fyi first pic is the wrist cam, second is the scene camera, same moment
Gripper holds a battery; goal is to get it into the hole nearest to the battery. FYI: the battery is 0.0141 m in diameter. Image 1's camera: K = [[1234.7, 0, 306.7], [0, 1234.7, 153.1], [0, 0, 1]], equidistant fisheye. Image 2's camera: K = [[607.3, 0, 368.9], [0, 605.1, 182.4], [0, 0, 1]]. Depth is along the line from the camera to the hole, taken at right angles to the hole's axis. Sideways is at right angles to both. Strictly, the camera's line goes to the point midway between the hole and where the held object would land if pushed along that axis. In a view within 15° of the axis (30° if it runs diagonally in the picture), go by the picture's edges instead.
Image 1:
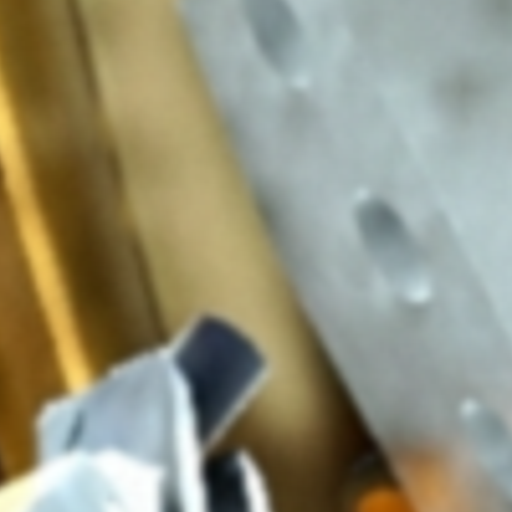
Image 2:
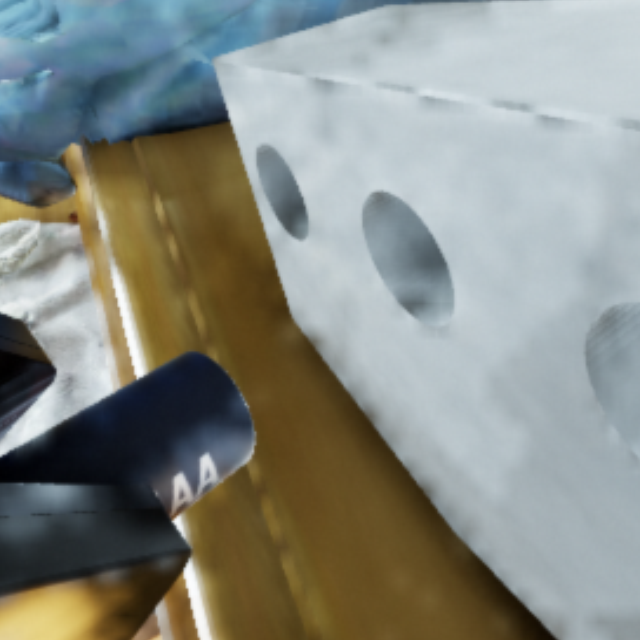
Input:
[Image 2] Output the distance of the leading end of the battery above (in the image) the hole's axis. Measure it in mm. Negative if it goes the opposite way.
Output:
-4
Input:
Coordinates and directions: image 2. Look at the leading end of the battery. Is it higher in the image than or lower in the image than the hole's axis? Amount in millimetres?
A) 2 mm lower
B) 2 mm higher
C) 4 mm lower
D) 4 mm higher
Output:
C
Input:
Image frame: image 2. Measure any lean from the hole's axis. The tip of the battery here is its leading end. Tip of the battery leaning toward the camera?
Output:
No
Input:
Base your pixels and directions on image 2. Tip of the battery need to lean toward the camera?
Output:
Yes
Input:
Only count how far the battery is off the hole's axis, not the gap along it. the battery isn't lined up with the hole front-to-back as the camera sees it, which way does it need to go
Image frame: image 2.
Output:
forward, toward the camera
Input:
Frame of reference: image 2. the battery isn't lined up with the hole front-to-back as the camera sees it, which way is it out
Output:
back, away from the camera
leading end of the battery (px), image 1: [234, 342]
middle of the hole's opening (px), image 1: [390, 246]
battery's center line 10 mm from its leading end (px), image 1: [195, 390]
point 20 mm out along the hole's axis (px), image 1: [287, 307]
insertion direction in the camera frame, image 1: [0.82, -0.45, 0.35]
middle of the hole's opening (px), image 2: [404, 259]
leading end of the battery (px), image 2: [216, 404]
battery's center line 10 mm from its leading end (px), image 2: [137, 457]
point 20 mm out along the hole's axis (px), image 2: [272, 331]
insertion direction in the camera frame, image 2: [0.82, -0.37, 0.44]
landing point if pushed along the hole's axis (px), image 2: [415, 290]
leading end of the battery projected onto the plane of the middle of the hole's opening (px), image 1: [383, 254]
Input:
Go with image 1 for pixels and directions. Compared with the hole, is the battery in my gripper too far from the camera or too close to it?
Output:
It's too far from the camera.
